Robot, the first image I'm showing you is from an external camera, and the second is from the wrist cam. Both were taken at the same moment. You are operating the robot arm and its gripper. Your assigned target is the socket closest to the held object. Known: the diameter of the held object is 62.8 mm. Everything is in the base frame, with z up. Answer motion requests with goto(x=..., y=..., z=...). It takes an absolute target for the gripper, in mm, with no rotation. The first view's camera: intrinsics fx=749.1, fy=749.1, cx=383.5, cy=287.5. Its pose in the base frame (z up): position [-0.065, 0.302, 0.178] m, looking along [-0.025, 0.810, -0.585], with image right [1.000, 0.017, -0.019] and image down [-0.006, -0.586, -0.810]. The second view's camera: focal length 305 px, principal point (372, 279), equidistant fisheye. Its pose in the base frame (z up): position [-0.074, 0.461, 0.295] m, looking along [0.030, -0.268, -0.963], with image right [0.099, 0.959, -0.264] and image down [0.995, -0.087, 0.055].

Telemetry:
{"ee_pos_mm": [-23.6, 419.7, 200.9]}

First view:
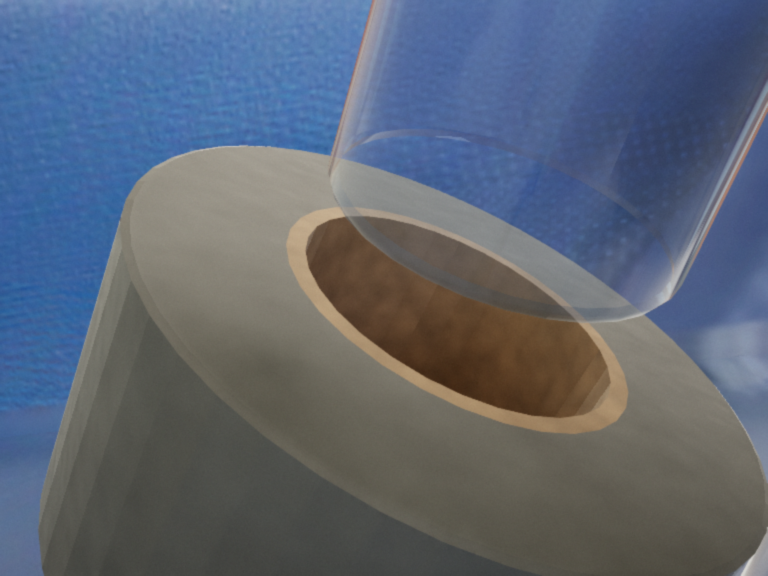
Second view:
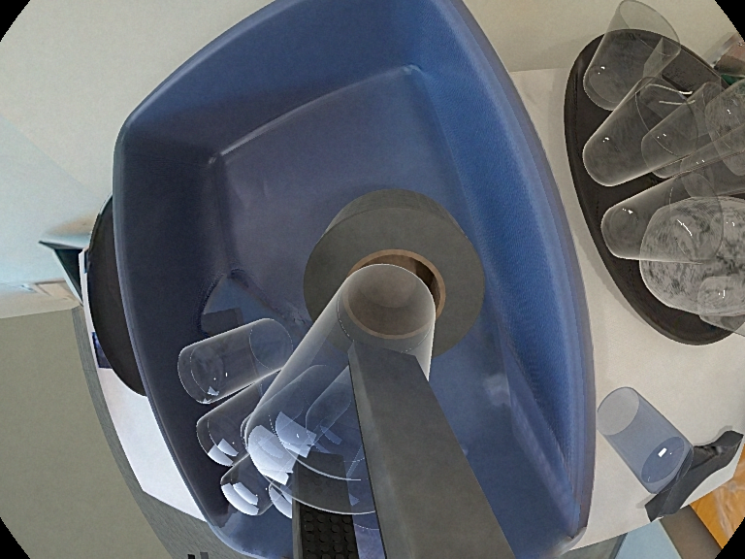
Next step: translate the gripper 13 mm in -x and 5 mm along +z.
goto(x=-36.6, y=419.7, z=205.9)
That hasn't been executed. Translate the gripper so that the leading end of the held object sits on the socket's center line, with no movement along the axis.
goto(x=-21.1, y=425.0, z=198.9)
